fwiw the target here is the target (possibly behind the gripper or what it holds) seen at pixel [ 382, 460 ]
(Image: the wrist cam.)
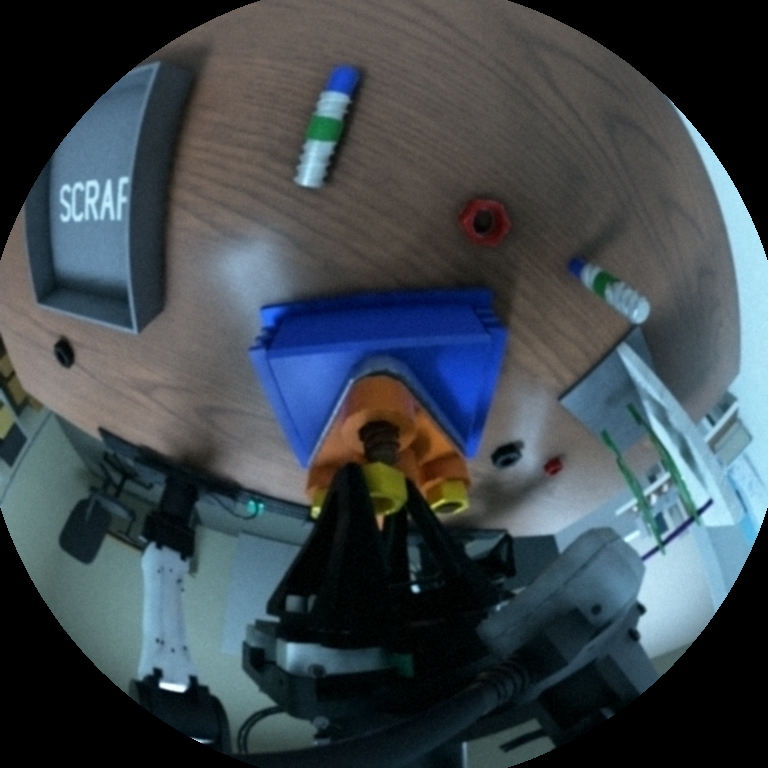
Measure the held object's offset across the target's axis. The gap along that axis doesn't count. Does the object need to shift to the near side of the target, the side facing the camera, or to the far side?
near

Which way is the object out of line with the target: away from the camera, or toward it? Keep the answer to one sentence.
It is out of line away from the camera.

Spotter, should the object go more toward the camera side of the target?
Yes

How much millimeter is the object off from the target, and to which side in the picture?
5.6 mm to the left

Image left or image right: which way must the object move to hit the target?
Image right

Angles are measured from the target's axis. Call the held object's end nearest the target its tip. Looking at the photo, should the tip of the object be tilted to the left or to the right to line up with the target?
To the right.
